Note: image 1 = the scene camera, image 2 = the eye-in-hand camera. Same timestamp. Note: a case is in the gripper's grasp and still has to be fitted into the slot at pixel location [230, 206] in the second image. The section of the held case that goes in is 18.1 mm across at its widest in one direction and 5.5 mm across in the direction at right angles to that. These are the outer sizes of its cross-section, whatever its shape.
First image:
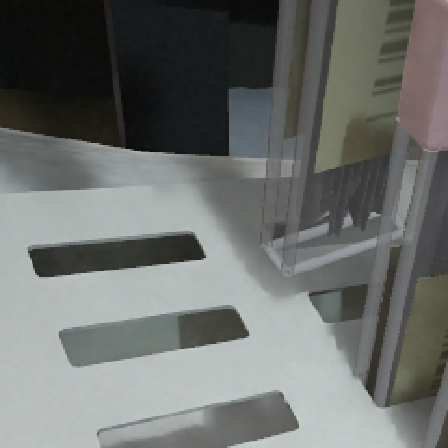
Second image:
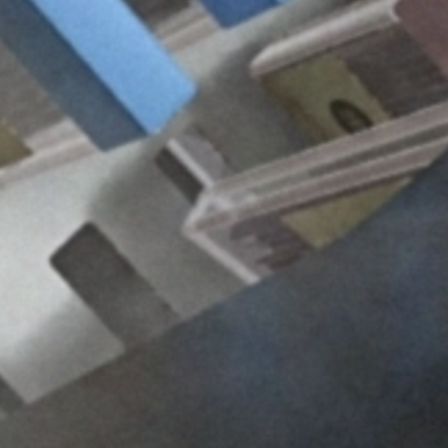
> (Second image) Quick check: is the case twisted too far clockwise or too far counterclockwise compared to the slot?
counterclockwise

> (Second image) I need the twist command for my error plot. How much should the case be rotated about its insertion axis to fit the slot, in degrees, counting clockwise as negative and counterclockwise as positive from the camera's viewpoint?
-12°

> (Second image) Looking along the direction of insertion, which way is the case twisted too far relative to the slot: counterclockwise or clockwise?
counterclockwise

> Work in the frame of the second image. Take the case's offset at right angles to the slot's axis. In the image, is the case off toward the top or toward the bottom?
Bottom

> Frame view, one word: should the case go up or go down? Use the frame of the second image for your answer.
up

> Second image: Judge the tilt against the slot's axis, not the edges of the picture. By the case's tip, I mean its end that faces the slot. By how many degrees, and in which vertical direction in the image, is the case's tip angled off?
4° down

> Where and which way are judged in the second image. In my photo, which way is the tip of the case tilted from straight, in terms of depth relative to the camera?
Toward the camera

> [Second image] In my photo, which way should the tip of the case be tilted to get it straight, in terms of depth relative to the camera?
Away from the camera

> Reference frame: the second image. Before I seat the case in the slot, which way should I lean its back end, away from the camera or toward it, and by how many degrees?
Toward the camera, by 9 degrees.
